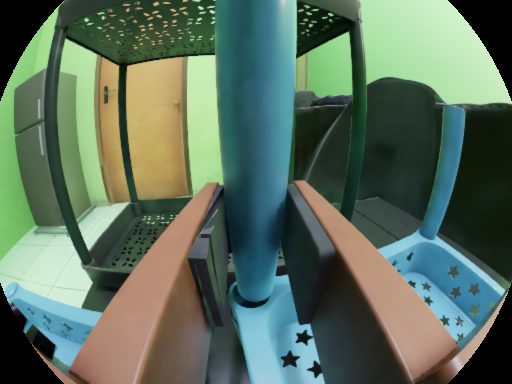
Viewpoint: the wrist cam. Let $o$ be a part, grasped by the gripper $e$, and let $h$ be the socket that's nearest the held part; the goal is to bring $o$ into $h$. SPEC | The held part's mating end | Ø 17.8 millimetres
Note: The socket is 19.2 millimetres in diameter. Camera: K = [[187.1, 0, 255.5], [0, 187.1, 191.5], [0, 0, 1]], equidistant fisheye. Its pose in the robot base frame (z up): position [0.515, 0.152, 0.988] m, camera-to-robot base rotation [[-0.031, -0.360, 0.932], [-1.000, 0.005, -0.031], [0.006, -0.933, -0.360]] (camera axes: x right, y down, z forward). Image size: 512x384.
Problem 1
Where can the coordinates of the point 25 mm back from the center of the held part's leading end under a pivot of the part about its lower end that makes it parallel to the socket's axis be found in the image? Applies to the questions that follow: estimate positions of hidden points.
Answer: (255, 250)
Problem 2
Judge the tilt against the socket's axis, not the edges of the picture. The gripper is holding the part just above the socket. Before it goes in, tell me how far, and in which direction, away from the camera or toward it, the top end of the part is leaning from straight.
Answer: 7.7 degrees, toward the camera
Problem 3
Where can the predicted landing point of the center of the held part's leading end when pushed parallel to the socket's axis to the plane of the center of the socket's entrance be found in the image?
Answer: (255, 292)
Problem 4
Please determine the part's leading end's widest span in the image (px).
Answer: 35
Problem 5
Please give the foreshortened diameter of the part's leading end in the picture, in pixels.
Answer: 29
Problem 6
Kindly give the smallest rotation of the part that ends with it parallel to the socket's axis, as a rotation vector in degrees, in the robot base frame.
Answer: [0, 8, 0]
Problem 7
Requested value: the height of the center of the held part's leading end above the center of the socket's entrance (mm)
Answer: 3.7
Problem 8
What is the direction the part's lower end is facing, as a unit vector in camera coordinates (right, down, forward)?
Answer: [0.00, 0.88, 0.48]
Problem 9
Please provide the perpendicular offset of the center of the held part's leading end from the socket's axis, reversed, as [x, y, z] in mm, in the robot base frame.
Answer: [-0.3, 2.1, 0.0]
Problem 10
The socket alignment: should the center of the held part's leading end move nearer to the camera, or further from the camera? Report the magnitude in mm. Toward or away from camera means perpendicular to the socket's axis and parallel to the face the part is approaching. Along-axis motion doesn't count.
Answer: 0.3 mm nearer
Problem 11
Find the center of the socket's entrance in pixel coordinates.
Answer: (251, 292)
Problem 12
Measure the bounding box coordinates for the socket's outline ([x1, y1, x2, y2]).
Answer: [232, 279, 270, 307]
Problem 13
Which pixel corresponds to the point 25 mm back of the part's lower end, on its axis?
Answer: (255, 255)
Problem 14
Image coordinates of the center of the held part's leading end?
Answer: (255, 287)
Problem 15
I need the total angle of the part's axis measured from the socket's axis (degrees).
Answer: 7.7
